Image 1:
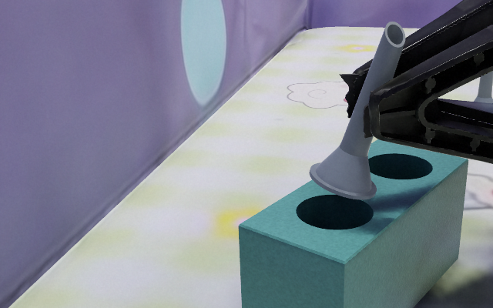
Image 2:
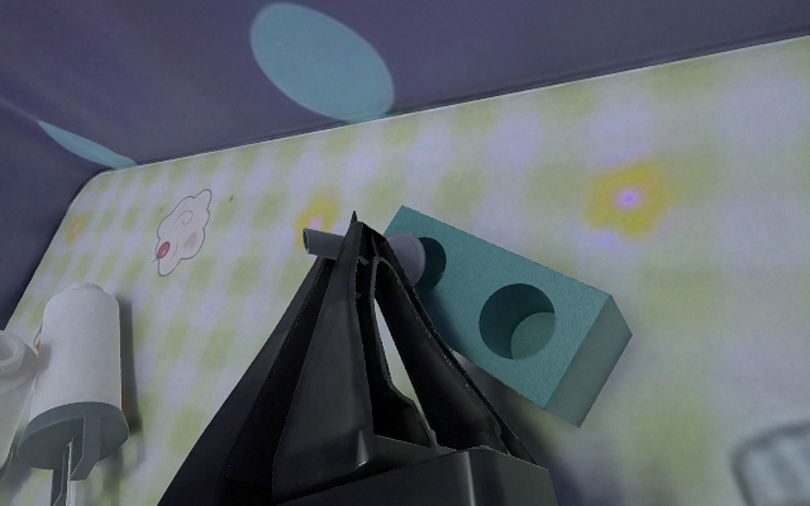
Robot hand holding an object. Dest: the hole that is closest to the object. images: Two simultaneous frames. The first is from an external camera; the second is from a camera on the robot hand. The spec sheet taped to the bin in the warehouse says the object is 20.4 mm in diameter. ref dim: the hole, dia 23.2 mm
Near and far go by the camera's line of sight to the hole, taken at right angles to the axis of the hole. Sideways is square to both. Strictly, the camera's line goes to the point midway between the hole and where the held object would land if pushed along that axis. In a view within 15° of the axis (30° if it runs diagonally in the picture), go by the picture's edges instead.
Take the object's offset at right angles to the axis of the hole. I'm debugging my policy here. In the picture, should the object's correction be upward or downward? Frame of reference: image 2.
Upward

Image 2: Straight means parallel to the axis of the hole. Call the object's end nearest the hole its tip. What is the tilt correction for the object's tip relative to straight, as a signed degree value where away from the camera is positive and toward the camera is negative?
-11.1°

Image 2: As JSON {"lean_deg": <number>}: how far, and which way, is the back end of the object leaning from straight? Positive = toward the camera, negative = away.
{"lean_deg": 11.1}

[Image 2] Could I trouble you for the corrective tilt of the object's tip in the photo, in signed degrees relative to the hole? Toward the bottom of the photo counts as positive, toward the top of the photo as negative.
+12.6°
